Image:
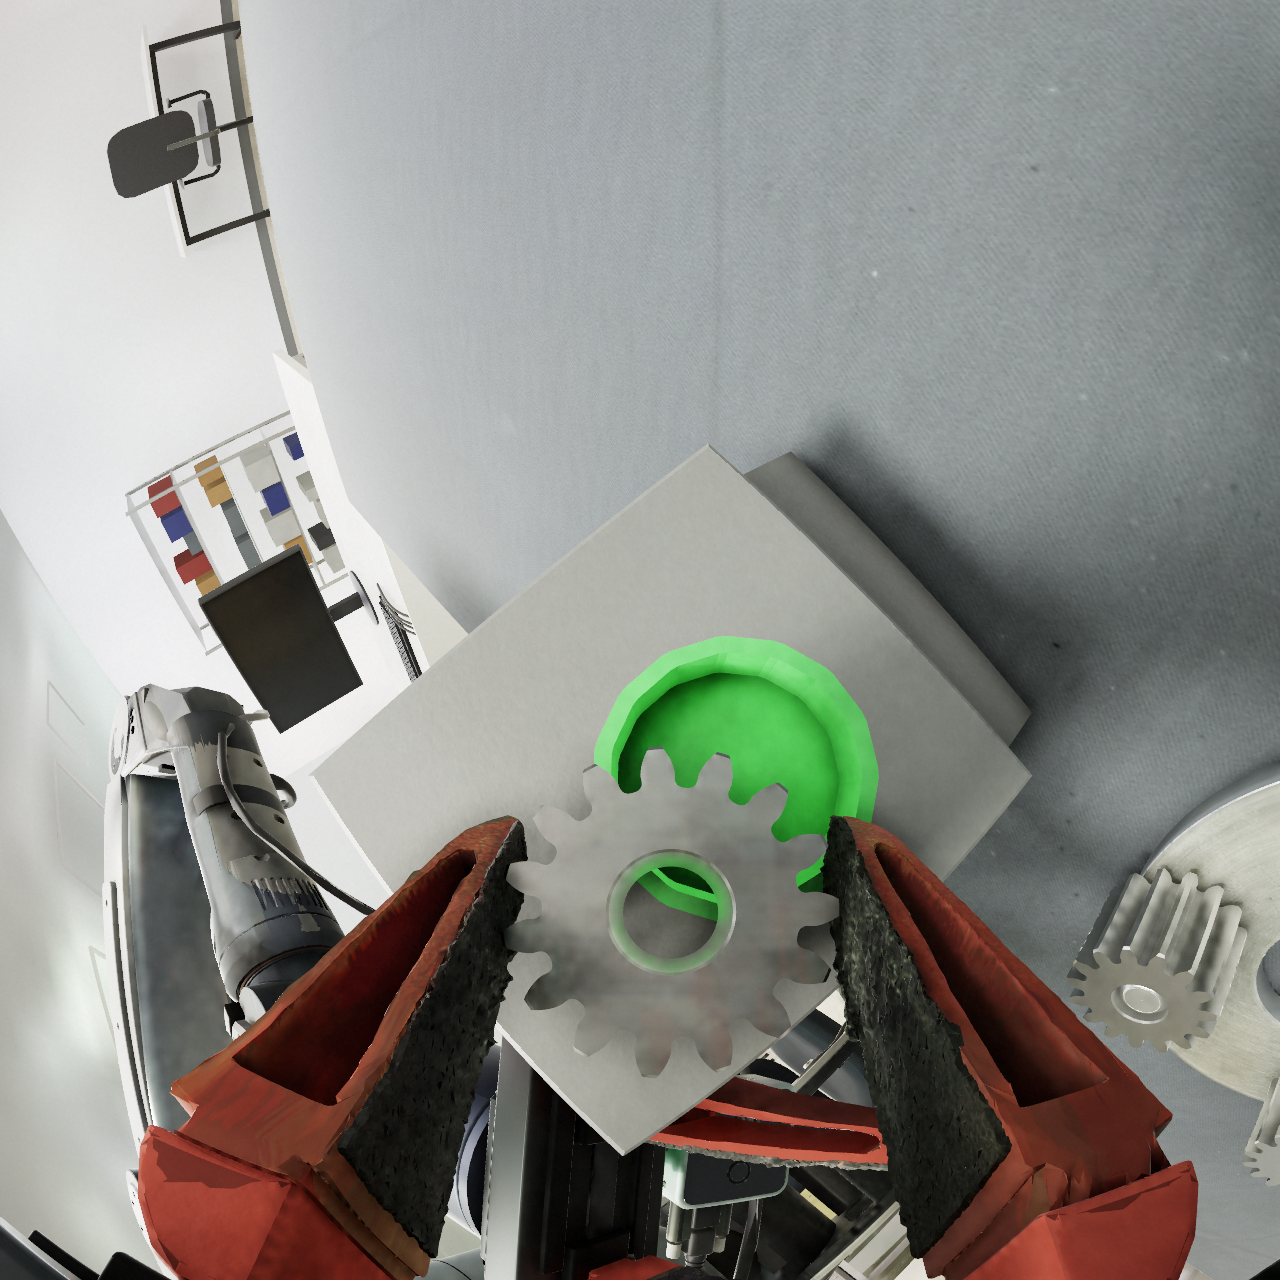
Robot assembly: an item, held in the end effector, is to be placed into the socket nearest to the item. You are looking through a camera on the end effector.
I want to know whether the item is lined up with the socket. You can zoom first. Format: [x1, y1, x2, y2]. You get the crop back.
[310, 480, 1040, 1210]
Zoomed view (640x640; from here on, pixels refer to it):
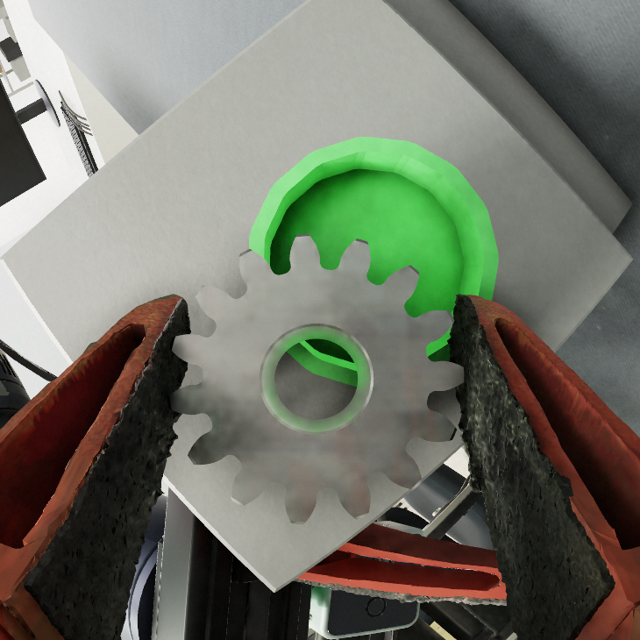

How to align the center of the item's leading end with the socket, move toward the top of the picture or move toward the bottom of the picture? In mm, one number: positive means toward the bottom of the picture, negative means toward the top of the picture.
-22.2

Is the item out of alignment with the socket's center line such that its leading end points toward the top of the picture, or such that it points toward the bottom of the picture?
Down

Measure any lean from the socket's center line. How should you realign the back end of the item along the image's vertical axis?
Tilt it down

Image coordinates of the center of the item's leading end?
(316, 379)

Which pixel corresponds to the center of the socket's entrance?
(375, 260)

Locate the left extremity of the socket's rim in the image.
(262, 261)

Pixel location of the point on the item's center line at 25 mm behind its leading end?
(316, 379)

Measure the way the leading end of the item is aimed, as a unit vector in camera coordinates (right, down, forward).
[0.05, 0.41, 0.91]

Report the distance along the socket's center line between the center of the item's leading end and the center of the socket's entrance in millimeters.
Can't tell exactly when looking along the axis: probably 0 to 12 mm. A side view would settle it.

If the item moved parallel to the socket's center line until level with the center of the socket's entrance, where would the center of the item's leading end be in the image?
(315, 376)
